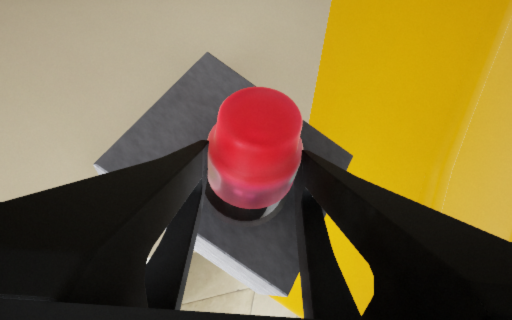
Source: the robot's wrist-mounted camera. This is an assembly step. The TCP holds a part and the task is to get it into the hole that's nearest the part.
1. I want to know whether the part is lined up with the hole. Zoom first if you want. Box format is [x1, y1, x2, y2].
[170, 70, 360, 260]
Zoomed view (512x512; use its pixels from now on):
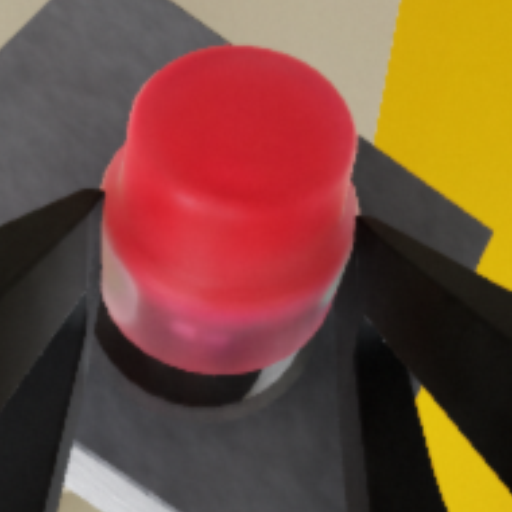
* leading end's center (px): (218, 269)
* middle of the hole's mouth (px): (202, 289)
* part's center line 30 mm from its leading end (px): (244, 113)
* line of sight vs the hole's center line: 24 deg
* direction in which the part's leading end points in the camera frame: [-0.11, 0.62, 0.77]
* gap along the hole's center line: 0.7 cm
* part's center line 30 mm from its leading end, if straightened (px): (295, 178)
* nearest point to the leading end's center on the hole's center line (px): (216, 273)
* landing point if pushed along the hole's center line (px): (204, 285)

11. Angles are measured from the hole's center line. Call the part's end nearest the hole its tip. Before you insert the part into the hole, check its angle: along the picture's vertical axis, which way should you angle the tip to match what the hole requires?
Up

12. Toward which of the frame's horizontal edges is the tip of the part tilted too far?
Toward the bottom edge

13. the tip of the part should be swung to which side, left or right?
left
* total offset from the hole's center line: 0.1 cm
